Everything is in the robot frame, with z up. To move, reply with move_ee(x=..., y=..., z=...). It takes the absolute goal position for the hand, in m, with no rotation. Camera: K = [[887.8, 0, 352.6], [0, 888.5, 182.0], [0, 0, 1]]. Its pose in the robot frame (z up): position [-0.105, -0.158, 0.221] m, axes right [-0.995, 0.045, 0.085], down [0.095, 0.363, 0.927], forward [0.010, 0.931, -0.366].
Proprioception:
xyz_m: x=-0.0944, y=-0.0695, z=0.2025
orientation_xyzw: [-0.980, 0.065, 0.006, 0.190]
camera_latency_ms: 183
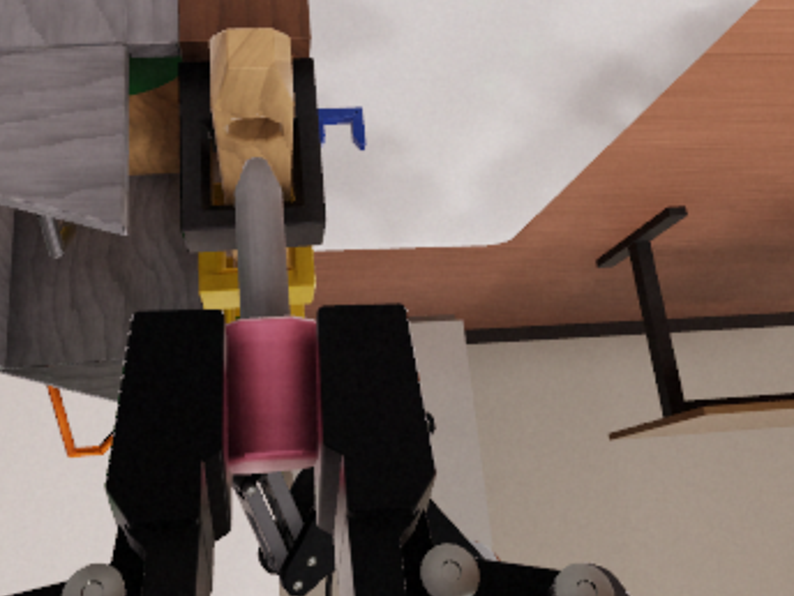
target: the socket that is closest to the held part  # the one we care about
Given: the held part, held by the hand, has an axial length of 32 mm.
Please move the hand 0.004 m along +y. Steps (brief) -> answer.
Now at x=-0.0944, y=-0.0695, z=0.2025
Move by x=0.0000, y=0.0040, z=0.0000
x: -0.0944 + 0.0000 = -0.0944
y: -0.0695 + 0.0040 = -0.0655
z: 0.2025 + 0.0000 = 0.2025
Answer: move_ee(x=-0.0944, y=-0.0655, z=0.2025)
